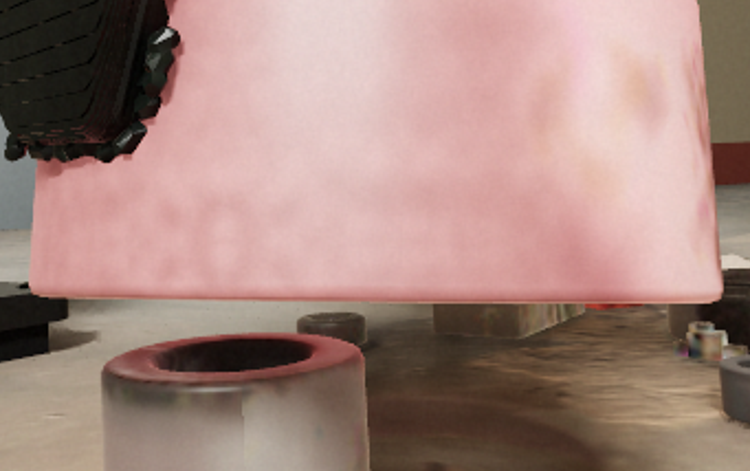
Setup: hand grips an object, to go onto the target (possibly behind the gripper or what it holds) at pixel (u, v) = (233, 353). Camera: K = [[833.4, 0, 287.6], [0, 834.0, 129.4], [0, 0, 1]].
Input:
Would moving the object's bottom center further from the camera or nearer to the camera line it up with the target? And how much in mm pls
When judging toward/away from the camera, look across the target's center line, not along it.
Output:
nearer, 1.5 mm

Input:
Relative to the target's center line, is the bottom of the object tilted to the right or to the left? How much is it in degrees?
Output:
left, 3.3°

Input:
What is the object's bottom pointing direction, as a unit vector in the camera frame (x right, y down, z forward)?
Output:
[-0.01, 0.98, -0.19]

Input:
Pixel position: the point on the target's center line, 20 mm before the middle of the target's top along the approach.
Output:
(225, 166)

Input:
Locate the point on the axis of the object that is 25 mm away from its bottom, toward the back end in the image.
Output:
(361, 76)

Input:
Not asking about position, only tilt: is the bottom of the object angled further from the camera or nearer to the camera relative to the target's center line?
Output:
nearer

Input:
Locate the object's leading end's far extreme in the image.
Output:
(343, 296)

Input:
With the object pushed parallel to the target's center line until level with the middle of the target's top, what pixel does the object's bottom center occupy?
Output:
(366, 344)

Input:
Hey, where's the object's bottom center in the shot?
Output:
(363, 298)
